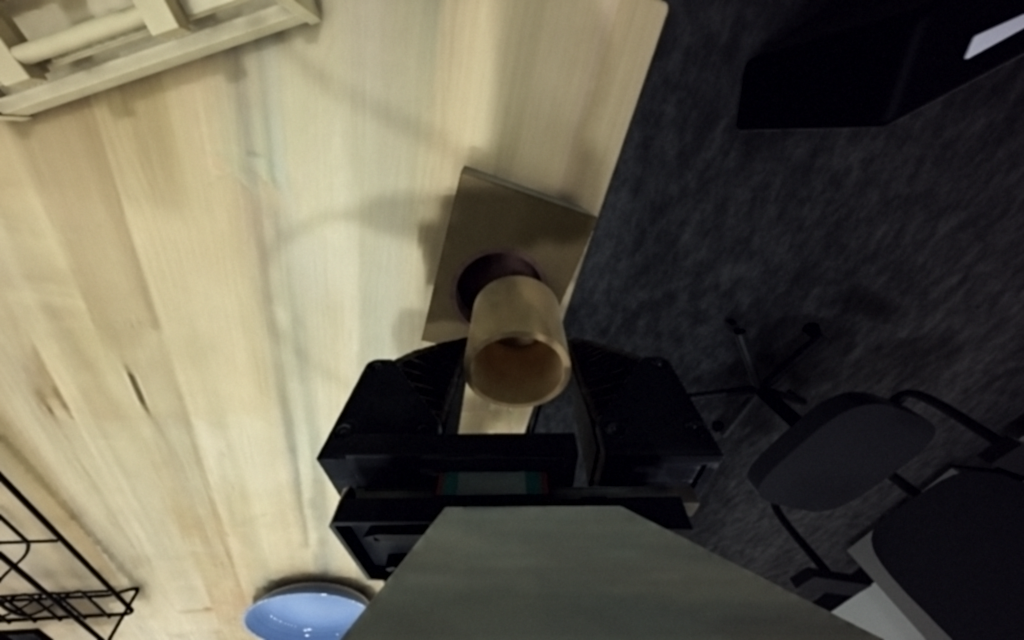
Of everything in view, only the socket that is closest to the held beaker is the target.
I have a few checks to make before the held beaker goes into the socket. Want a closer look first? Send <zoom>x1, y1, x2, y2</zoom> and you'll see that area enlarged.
<zoom>400, 150, 640, 390</zoom>
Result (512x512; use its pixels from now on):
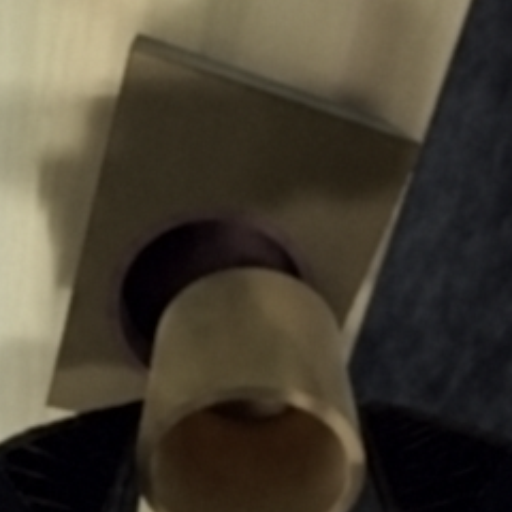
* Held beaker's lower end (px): (248, 348)
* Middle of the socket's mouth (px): (213, 310)
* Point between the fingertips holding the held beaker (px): (248, 394)
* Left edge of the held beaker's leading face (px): (158, 357)
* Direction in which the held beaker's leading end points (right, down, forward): [0.00, -0.59, 0.81]
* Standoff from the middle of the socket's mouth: 4.9 mm
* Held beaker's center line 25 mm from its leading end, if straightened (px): (256, 389)
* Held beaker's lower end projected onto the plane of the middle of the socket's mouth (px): (246, 341)
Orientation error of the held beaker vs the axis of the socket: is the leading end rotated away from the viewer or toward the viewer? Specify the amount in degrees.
Toward, 6°
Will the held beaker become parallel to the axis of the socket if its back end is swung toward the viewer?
Yes
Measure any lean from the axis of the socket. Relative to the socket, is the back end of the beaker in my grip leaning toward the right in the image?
No
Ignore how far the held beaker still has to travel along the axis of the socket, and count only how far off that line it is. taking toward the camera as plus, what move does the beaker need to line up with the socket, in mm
+12.5 mm
